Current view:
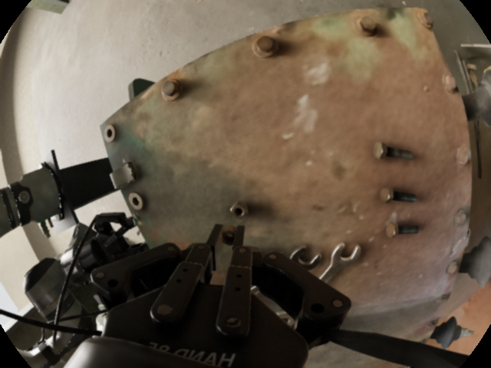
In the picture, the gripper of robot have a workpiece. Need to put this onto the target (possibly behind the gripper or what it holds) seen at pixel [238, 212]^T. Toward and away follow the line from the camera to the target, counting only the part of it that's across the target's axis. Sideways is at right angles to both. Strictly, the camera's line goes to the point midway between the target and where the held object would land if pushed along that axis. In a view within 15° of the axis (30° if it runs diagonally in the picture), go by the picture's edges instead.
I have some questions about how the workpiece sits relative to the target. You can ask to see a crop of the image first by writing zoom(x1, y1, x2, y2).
zoom(180, 180, 280, 280)
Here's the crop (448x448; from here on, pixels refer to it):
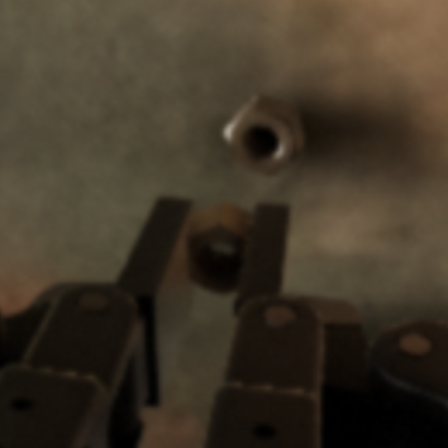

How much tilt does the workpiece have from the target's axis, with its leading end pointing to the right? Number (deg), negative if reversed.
-8

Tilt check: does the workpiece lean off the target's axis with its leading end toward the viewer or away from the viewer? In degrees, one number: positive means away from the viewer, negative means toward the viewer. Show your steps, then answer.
Leading end at (225, 235)
10 mm back along its center line: (218, 266)
If it were straight, that would be at (212, 262)
The difference has a component of 1.6 px away from the viewer
At about 4.54 px/mm, that's 1.6 / 4.54 = 0.4 mm
Its back end leans asin(0.4 / 10) = 2° that way, so its leading end points toward the viewer
So: -2

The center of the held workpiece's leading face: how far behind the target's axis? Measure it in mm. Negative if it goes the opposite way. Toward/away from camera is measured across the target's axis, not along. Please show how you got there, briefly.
Leading end at (225, 235), target at (261, 143)
Gap along the axis ≈ 26.0 mm
Pushed straight on, it lands at (255, 176)
Its miss has a component of 32.4 px away from the viewer
Scale that way ≈ 4.15 px/mm
Offset = 32.4 / 4.15 = 7.8 mm
So: +7.8

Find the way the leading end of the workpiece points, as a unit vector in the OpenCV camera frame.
[0.06, -0.35, 0.93]
